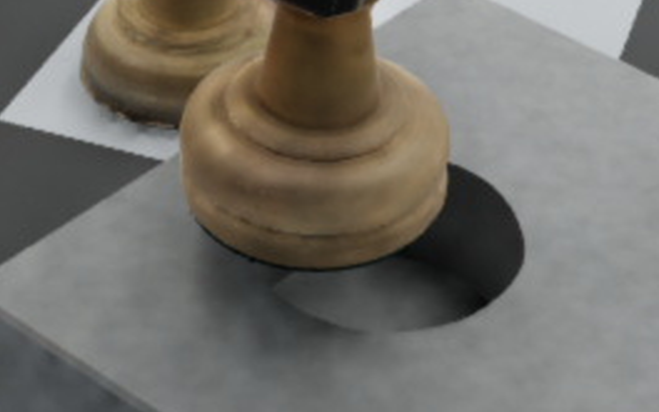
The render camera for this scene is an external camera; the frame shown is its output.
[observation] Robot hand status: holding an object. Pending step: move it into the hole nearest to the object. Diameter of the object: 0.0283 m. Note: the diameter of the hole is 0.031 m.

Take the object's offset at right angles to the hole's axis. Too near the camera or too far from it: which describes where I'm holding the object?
Too near the camera.
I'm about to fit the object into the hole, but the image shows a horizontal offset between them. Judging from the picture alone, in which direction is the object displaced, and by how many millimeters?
Left, 8 mm.
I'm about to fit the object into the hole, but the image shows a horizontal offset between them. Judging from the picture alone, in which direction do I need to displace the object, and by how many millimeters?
Right, 8 mm.
